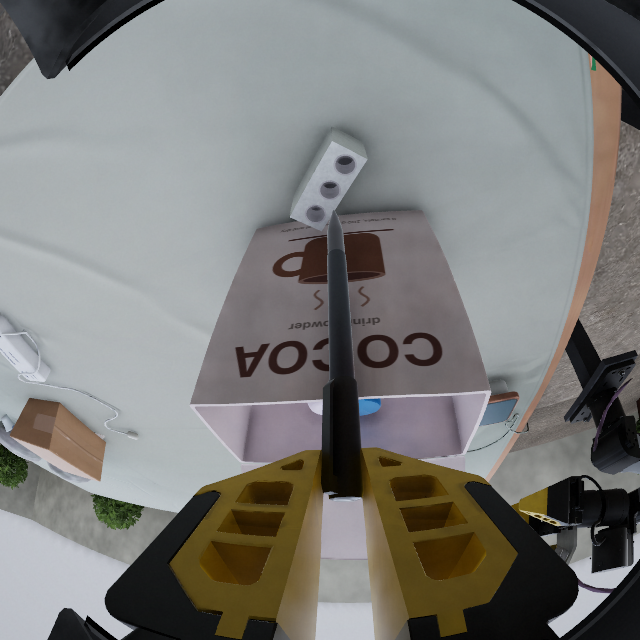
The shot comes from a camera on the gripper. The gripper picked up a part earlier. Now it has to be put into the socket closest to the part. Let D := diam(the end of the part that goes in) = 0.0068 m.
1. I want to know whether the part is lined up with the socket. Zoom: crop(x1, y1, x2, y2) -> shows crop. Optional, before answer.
crop(290, 150, 390, 250)
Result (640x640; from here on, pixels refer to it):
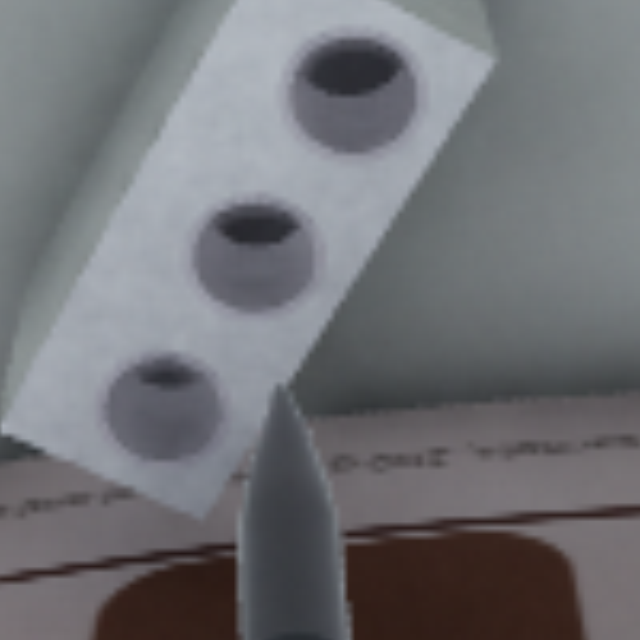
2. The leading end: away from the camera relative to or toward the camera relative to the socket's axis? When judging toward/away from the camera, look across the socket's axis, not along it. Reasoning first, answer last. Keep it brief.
Leading end at (280, 385), socket at (254, 258)
Gap along the axis ≈ 21.7 mm
Pushed straight in, it lands at (280, 284)
Its miss has a component of 25.6 px away from the camera
Scale that way ≈ 9.16 px/mm
Offset = 25.6 / 9.16 = 2.8 mm
Answer: Away
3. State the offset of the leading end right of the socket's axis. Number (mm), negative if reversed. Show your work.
Leading end at (280, 385), socket at (254, 258)
Gap along the axis ≈ 21.7 mm
Pushed straight in, it lands at (280, 284)
Its miss has a component of 26.2 px right
Scale that way ≈ 10.33 px/mm
Offset = 26.2 / 10.33 = 2.5 mm
Answer: +2.5
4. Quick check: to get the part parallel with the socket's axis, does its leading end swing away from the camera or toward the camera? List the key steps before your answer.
If it were straight, the part would be seen about 28° from end-on
It's seen about 31° from end-on
Its back end leans 31 - 28 = 3° away from the camera, so its leading end points toward the camera
Answer: Away
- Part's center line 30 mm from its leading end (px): (290, 583)
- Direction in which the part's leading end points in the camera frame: [0.01, -0.77, 0.64]
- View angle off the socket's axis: 24°
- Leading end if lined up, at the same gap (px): (252, 357)
